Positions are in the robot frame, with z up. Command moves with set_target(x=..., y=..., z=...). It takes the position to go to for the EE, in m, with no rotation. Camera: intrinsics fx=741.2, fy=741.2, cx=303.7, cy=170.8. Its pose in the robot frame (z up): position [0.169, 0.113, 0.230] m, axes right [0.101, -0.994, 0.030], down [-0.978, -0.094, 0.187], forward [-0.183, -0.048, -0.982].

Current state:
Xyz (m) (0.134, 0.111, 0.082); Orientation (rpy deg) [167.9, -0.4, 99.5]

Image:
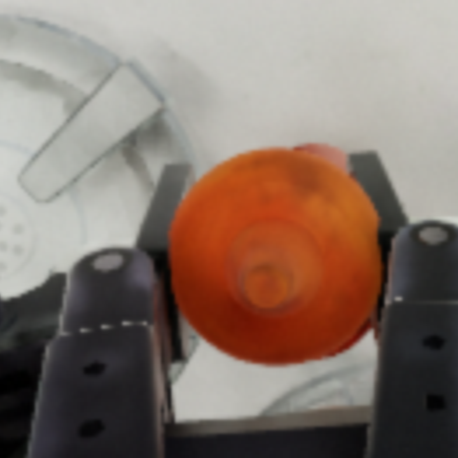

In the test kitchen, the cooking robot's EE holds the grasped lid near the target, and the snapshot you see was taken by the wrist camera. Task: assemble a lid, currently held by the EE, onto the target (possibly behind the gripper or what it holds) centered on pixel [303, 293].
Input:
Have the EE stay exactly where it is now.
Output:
set_target(x=0.134, y=0.111, z=0.082)
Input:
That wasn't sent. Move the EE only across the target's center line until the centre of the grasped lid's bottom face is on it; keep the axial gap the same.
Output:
set_target(x=0.118, y=0.104, z=0.082)
